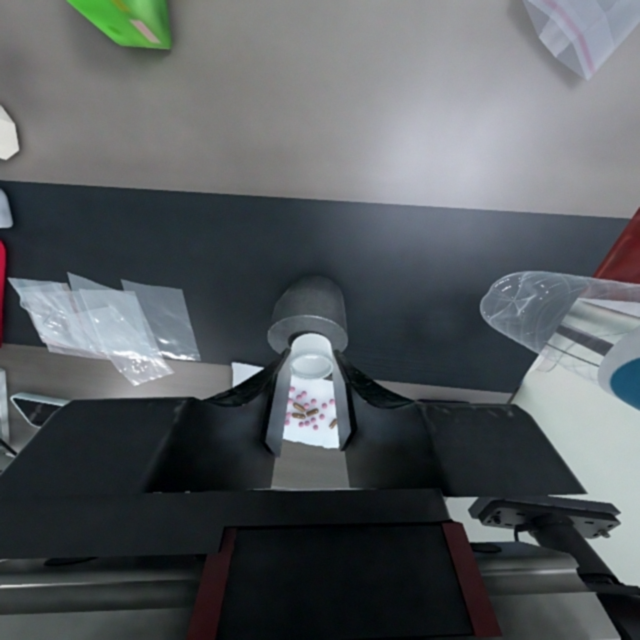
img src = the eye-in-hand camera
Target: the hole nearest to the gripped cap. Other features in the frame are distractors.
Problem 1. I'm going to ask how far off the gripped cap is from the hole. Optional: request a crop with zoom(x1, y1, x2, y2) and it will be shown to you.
zoom(280, 300, 380, 400)
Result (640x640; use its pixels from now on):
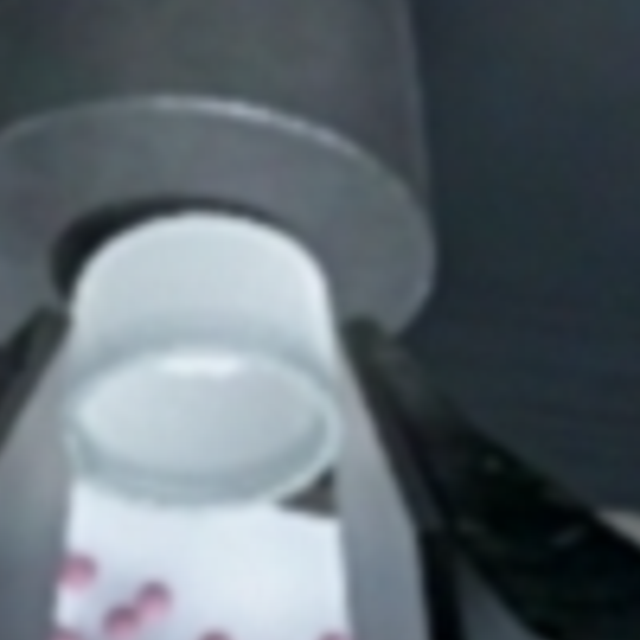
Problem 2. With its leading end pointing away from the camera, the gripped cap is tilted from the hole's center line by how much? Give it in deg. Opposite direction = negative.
8
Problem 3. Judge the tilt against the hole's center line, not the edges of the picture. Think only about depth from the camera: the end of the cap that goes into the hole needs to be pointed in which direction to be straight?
Toward the camera
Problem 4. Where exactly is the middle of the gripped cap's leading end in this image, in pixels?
(201, 296)
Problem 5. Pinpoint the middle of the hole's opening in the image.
(178, 273)
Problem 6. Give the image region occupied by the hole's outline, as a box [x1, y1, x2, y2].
[48, 195, 308, 340]
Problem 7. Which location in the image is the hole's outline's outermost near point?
(182, 193)
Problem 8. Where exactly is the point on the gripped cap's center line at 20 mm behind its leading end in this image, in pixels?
(198, 431)
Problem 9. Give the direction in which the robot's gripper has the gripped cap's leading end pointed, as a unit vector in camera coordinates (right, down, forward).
[-0.02, -0.65, 0.76]
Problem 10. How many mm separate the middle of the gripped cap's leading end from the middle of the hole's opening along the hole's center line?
3 mm
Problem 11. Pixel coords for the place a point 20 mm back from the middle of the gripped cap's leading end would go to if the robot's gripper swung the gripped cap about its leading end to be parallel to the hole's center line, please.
(192, 444)
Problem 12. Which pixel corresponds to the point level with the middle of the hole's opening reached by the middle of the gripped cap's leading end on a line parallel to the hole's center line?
(202, 273)
